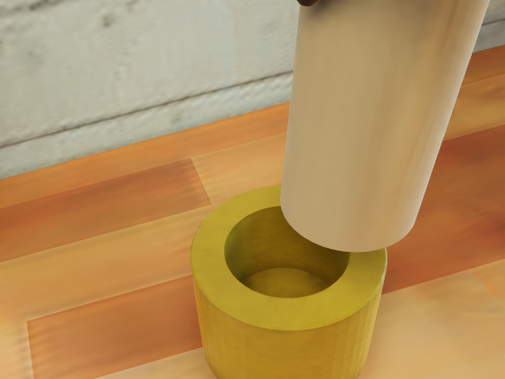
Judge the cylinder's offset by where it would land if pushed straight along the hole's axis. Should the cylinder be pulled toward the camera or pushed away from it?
pushed
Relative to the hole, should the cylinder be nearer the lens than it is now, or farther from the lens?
Farther
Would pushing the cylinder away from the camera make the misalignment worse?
No
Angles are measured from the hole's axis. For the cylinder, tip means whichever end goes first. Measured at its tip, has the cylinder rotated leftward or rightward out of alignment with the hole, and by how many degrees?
Leftward, 3°
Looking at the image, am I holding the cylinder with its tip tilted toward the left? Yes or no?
Yes
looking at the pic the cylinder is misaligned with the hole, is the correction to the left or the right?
to the left
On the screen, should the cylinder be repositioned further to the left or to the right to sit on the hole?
It should be repositioned further to the left.
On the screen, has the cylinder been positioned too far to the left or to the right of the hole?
It has been positioned too far to the right.
